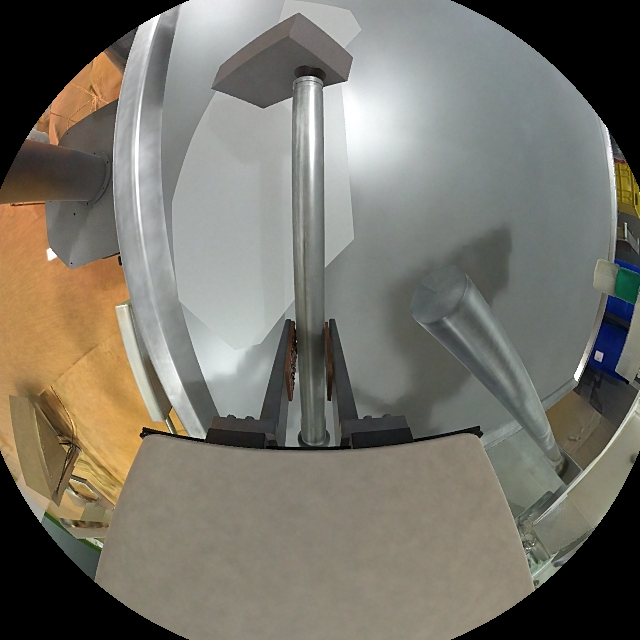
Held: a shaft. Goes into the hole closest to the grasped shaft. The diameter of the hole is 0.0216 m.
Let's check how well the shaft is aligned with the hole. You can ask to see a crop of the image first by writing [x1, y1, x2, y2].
[240, 40, 370, 170]
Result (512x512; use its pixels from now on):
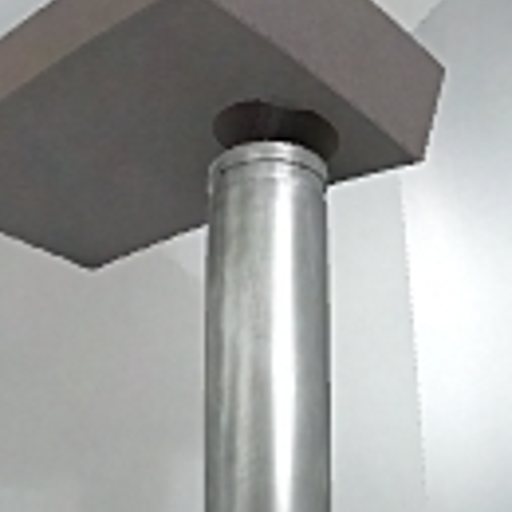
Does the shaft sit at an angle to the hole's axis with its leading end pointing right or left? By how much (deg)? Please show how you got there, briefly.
Leading end at [267, 169]
50 mm back along its center line: [267, 414]
If it were straight, that would be at [203, 410]
The difference has a component of 63.1 px right
At about 6.49 px/mm, that's 63.1 / 6.49 = 9.7 mm
Its tail end leans asin(9.7 / 50) = 11° that way, so its leading end points left
=> 11 degrees left
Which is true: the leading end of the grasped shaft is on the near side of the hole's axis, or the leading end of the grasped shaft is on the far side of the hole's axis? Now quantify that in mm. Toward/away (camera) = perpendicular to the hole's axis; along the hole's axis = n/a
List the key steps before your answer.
Leading end at [267, 169], hole at [275, 135]
Gap along the axis ≈ 9.5 mm
Pushed straight in, it lands at [279, 131]
Its miss has a component of 5.1 px to the near side
Scale that way ≈ 3.1 px/mm
Offset = 5.1 / 3.1 = 1.6 mm
=> 1.6 mm to the near side
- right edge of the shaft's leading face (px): [326, 173]
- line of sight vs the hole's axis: 53 degrees
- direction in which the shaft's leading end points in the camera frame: [-0.01, -0.93, -0.36]
